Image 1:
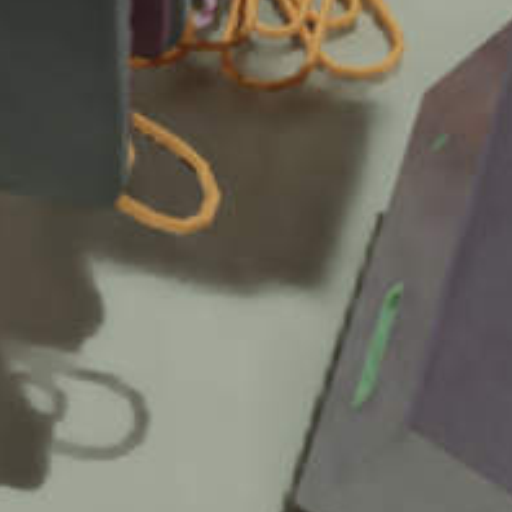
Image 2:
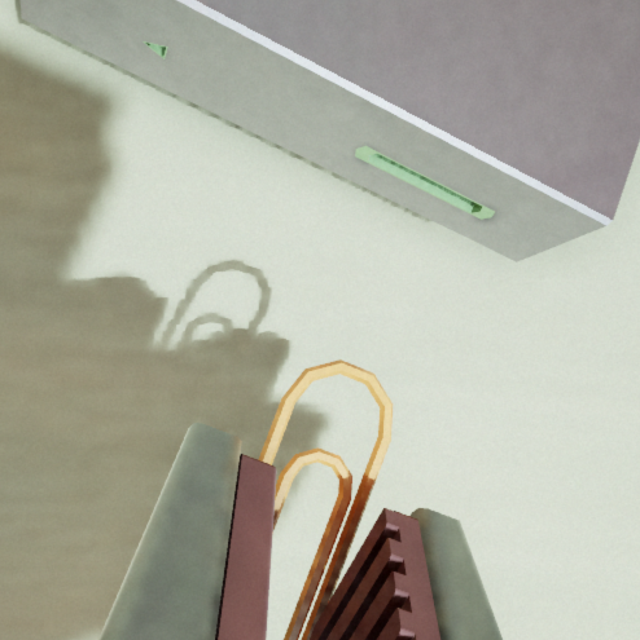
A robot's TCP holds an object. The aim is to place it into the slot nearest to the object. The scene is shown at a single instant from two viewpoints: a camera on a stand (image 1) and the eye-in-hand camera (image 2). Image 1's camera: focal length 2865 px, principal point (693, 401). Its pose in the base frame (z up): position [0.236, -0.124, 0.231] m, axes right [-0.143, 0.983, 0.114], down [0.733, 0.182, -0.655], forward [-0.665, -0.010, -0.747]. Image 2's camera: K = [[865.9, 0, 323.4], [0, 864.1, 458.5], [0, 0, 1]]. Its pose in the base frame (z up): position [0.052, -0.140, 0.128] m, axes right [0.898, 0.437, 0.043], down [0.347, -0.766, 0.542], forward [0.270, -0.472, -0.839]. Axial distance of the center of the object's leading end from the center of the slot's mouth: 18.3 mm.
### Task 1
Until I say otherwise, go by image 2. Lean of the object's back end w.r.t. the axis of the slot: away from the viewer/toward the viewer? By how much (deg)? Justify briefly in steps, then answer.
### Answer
If it were straight, the object would be seen about 78° from end-on
It's seen about 83° from end-on
Its back end leans 83 - 78 = 5° away from the viewer, so its leading end points toward the viewer
So: 5° away

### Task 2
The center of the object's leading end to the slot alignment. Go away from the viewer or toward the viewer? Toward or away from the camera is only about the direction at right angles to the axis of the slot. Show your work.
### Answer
Image 2: leading end at (357, 366), slot at (425, 184)
Image 1: leading end at (215, 211), slot at (378, 343)
Let g be the gap along the axis, d the offset away from image 2's camera, and s the offset to the right in image 2
s ≈ -0.3 mm
In image 2 it looks 16.1 mm out along the axis: 0.91 g + 0.41 d = 16.1
In image 1 it looks -1.5 mm across the axis (down is positive): 0.87 d + 0.5 s = -1.5
Solving: g = 18.4 mm, d = -1.6 mm
So: Away

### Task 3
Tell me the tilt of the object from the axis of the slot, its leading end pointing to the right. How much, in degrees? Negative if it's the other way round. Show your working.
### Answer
Leading end at (357, 366)
20 mm back along its center line: (276, 580)
If it were straight, that would be at (279, 584)
The difference has a component of 4.4 px to the left
At about 11.62 px/mm, that's 4.4 / 11.62 = 0.4 mm
Its back end leans asin(0.4 / 20) = 1° that way, so its leading end points to the right
So: 1

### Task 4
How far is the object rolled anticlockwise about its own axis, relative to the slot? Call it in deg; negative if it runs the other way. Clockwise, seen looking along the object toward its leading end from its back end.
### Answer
4

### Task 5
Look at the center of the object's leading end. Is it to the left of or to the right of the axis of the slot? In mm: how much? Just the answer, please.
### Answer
0.3 mm left

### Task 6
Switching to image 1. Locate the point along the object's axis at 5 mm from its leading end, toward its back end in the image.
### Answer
(163, 181)

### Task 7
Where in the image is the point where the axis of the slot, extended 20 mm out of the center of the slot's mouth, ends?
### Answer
(186, 215)

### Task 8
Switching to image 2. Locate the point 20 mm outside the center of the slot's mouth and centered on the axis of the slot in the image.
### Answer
(352, 388)

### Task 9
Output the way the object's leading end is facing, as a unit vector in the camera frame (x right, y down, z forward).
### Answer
[0.35, -0.94, 0.01]

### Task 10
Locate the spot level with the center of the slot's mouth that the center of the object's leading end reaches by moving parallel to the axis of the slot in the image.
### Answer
(425, 175)

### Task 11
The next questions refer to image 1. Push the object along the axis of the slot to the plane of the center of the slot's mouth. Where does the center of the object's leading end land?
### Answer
(390, 329)

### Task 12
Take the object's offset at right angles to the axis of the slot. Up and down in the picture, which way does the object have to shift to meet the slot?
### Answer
Down
